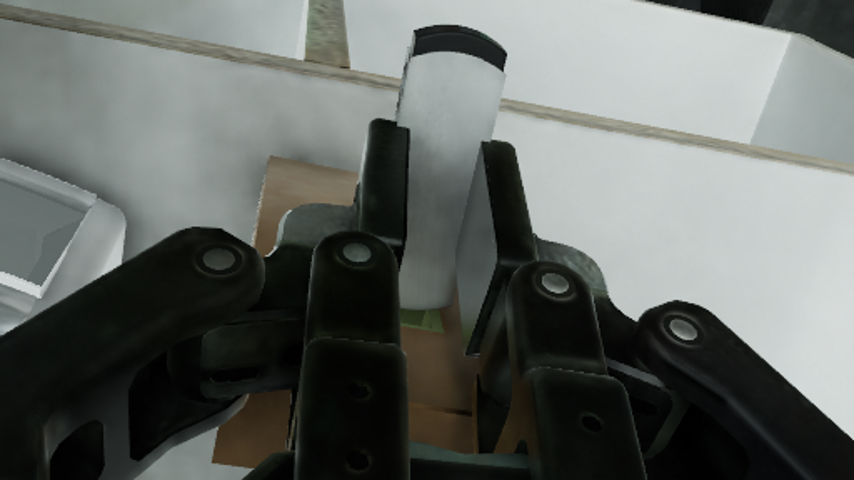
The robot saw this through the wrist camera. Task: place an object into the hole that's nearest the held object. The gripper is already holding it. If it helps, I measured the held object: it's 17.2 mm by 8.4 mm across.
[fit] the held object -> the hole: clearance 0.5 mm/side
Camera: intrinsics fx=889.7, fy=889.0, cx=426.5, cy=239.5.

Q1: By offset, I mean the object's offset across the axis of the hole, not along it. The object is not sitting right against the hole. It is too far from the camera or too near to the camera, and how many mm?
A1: Too far from the camera, by 2 mm.
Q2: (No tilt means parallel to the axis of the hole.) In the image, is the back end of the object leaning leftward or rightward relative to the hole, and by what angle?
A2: Leftward, 3°
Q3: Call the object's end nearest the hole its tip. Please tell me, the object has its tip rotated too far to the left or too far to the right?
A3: Too far to the right.
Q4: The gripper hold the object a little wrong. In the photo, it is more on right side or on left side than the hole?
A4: Right side
